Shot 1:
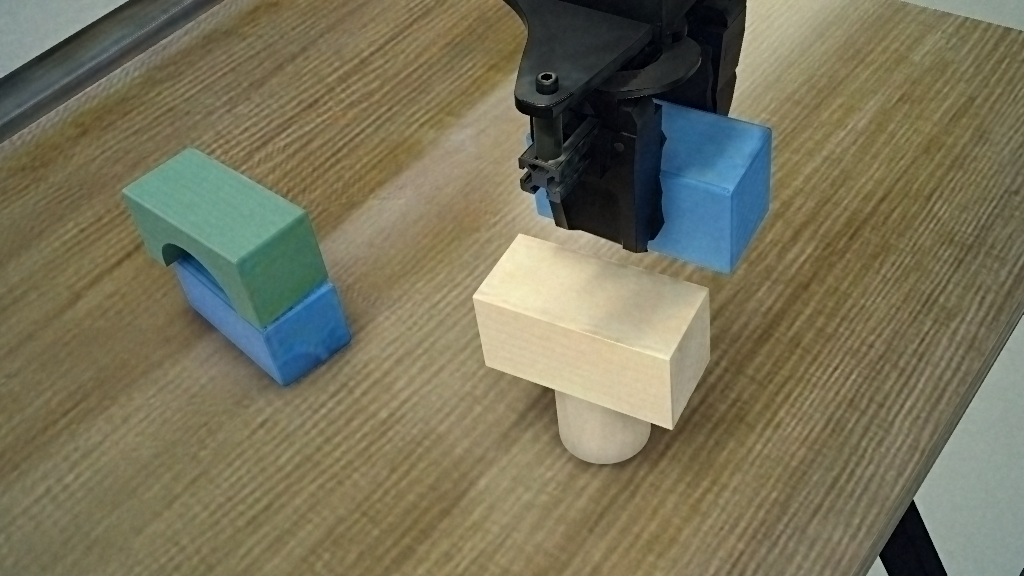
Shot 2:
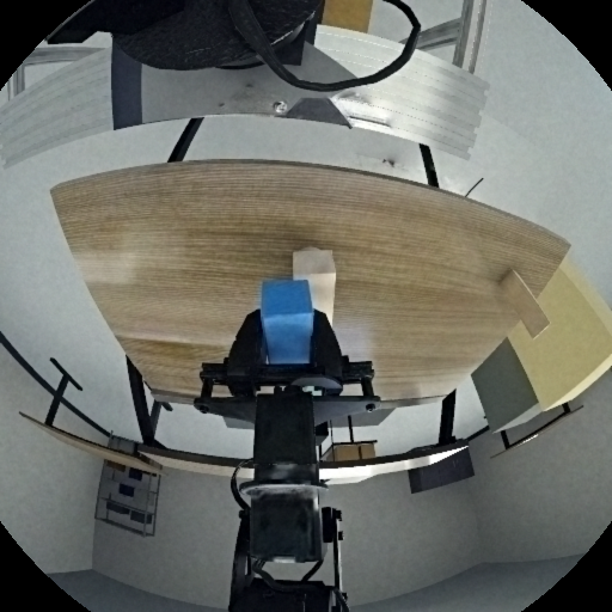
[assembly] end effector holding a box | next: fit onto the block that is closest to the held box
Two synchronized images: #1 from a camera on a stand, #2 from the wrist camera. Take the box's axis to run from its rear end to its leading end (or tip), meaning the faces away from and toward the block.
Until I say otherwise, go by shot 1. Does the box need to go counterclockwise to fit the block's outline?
Yes

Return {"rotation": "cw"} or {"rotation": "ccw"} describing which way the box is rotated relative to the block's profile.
{"rotation": "cw"}

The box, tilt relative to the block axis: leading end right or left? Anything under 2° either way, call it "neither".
neither

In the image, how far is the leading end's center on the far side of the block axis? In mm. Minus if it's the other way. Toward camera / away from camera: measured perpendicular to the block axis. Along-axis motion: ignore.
13.4

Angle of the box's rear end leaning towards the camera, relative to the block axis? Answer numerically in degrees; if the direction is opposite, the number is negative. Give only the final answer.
1

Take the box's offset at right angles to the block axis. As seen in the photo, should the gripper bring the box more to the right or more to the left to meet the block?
It should bring it more to the left.

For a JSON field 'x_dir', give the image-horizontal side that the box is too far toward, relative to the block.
right
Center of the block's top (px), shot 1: (589, 291)
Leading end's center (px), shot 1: (651, 213)
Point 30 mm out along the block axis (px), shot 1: (582, 210)
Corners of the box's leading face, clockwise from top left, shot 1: (582, 156), (773, 211), (729, 277), (533, 215)
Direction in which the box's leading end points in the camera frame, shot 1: [0.11, 0.71, 0.69]
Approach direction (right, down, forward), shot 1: [0.10, 0.72, 0.68]
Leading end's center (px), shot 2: (286, 312)
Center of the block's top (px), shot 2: (314, 305)
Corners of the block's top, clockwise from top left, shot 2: (292, 274), (336, 273), (331, 330), (296, 332)
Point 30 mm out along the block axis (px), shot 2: (316, 336)
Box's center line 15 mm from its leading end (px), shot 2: (286, 329)
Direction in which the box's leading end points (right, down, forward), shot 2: [-0.05, -0.71, 0.70]
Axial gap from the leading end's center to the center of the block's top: 16.2 mm
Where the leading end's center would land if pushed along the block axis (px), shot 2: (287, 296)
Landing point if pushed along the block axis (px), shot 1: (652, 256)

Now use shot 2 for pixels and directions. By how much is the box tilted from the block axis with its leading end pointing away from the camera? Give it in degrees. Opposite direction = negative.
0
